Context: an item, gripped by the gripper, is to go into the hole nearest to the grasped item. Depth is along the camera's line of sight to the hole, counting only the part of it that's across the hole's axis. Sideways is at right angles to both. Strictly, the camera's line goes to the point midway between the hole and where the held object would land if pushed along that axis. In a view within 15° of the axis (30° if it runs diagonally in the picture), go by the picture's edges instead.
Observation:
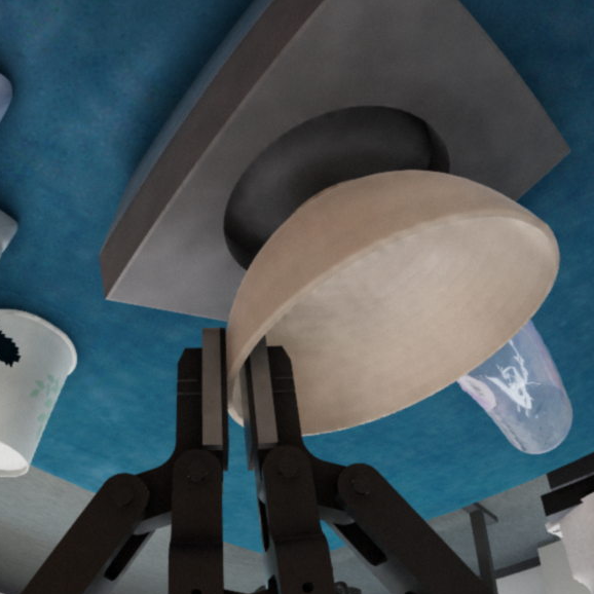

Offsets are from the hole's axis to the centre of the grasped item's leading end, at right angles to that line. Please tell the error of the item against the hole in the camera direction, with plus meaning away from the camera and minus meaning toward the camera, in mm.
+14 mm
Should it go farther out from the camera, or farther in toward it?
Farther in toward the camera, 14 mm.
